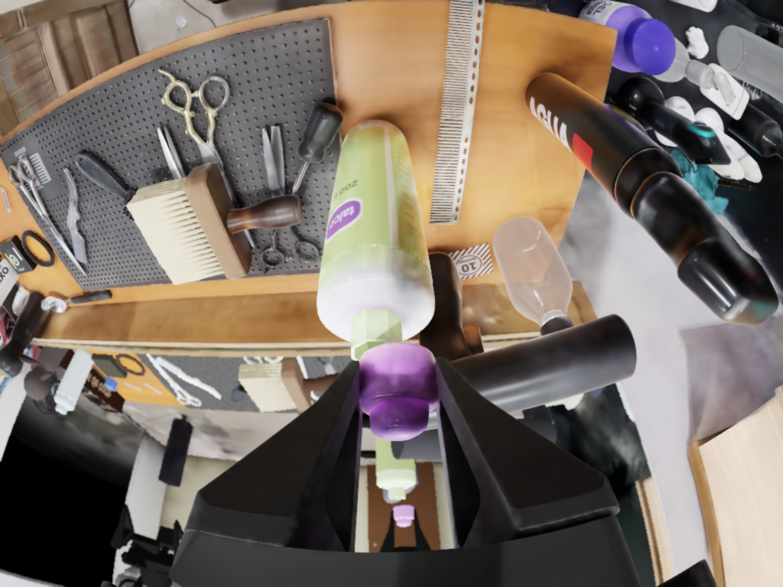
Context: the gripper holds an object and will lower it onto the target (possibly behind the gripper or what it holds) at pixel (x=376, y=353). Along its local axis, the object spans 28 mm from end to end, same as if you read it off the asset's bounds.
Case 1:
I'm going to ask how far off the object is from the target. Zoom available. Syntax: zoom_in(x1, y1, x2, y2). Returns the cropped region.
zoom_in(310, 290, 500, 480)
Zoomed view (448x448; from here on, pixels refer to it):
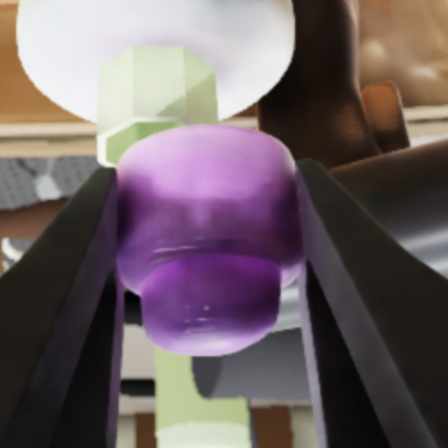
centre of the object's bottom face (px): [205, 168]
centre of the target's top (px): [157, 150]
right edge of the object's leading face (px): [294, 164]
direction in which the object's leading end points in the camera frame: [-0.04, -0.76, 0.65]
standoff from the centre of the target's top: 10.5 mm
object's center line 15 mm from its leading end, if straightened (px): [210, 257]
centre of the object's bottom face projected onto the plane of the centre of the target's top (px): [201, 111]
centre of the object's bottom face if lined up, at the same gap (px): [158, 204]
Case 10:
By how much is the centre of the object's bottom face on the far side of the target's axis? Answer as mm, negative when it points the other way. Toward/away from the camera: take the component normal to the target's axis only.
-11.5
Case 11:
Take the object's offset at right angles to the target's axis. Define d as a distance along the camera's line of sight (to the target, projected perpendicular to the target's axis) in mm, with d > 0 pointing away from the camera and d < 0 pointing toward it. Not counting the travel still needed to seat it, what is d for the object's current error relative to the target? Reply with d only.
-11.5
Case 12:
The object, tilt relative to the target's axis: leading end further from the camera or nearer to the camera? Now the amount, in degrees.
1° nearer
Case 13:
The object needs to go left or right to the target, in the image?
Left
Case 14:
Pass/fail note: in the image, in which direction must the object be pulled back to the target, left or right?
Left
